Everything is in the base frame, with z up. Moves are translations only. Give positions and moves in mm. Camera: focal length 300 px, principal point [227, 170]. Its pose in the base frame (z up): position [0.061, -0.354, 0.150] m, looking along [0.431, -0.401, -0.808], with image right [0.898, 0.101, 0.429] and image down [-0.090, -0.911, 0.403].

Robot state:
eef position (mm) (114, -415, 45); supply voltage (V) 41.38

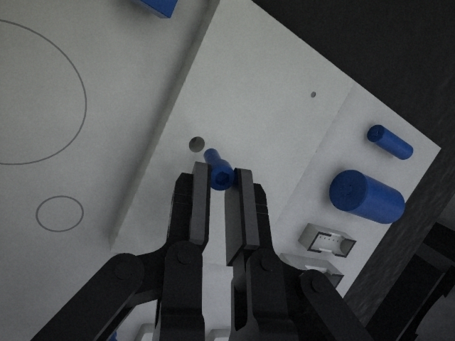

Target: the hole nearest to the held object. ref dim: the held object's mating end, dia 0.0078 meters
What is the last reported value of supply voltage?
41.38 V
